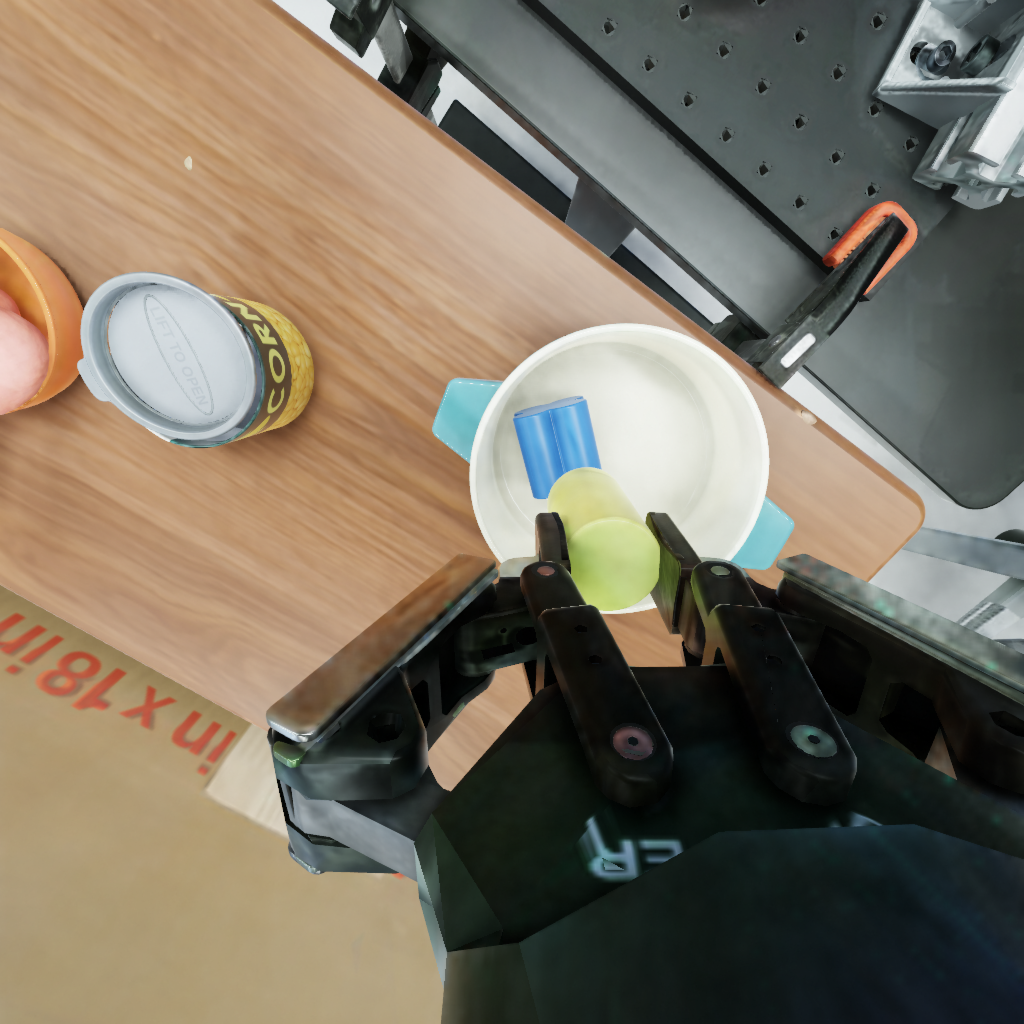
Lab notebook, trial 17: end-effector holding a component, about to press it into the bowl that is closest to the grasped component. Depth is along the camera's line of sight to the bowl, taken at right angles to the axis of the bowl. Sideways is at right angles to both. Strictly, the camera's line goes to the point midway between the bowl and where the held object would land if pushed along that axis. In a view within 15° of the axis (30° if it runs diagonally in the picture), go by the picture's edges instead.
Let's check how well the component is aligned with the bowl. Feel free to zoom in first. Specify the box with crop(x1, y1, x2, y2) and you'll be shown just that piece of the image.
crop(310, 70, 920, 680)
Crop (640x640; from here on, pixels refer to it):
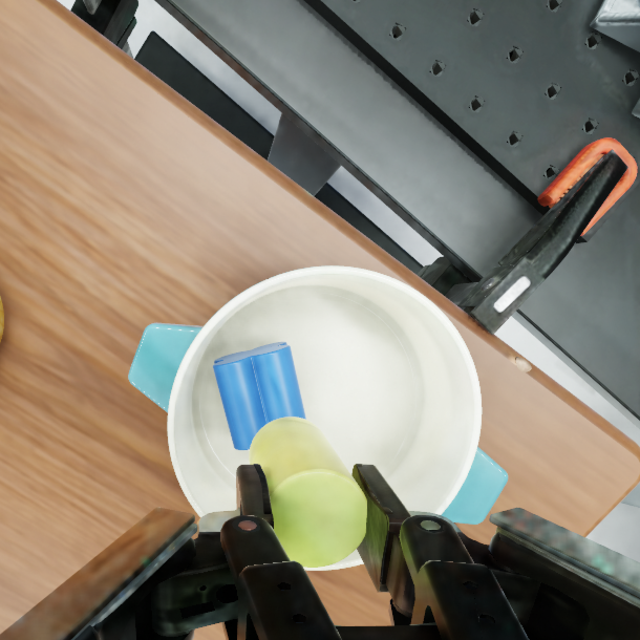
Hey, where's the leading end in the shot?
(288,454)
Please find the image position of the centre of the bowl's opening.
(322,431)
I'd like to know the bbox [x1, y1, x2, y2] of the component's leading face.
[248, 416, 328, 492]
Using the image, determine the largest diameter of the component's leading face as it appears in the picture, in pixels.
81
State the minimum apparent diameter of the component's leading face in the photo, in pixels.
75
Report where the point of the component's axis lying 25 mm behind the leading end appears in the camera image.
(298,478)
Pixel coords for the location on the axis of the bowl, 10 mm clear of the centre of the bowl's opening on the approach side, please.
(326,437)
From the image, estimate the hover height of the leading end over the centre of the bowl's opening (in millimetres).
17
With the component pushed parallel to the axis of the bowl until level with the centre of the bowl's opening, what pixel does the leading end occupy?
(284,443)
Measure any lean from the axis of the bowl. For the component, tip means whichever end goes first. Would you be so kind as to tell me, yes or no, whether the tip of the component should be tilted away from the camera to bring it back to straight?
Yes
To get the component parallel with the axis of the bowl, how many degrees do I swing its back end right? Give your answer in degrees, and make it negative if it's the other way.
-1
